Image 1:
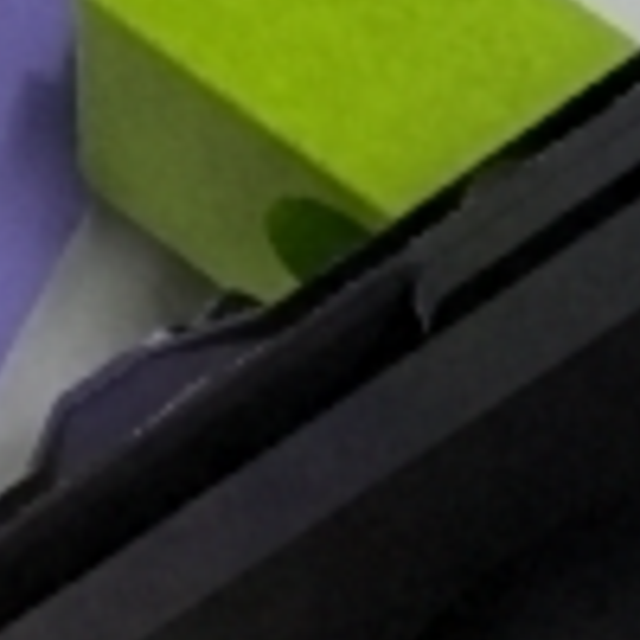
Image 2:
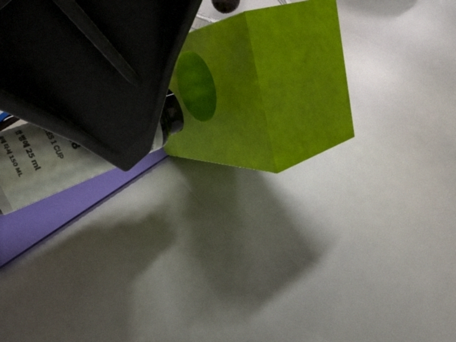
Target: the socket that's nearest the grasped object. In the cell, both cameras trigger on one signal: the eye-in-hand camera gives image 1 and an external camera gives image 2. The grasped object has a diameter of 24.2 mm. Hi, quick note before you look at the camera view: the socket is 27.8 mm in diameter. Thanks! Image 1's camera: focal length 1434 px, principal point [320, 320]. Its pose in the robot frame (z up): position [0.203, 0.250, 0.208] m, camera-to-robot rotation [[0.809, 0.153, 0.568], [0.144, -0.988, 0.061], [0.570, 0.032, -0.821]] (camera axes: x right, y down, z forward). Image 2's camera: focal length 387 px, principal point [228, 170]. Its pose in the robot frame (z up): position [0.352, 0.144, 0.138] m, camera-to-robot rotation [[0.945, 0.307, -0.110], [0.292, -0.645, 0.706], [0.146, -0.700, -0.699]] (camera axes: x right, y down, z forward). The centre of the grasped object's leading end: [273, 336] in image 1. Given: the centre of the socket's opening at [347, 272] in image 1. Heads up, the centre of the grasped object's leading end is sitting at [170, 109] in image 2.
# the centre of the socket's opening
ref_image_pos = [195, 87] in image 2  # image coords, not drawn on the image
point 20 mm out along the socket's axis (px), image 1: [255, 381]
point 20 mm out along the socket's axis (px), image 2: [149, 100]
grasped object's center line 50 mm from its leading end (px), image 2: [39, 159]
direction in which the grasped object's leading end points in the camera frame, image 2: [0.78, -0.40, 0.47]
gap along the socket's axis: 11.4 mm
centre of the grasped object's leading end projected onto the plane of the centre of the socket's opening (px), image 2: [195, 102]
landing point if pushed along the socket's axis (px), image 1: [323, 277]
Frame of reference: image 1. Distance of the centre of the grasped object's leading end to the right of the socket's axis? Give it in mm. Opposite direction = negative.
-2.1
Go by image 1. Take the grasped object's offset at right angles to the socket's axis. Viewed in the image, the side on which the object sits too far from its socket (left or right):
Left
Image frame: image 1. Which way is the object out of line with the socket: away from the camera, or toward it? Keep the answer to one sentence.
It is out of line away from the camera.
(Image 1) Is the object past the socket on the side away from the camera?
Yes
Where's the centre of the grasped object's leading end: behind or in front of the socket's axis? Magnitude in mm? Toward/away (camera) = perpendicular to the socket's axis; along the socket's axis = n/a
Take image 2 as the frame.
behind, 3.5 mm
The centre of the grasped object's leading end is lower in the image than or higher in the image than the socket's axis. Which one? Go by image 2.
lower
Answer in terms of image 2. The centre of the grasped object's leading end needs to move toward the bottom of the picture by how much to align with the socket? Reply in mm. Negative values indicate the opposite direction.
-5.5
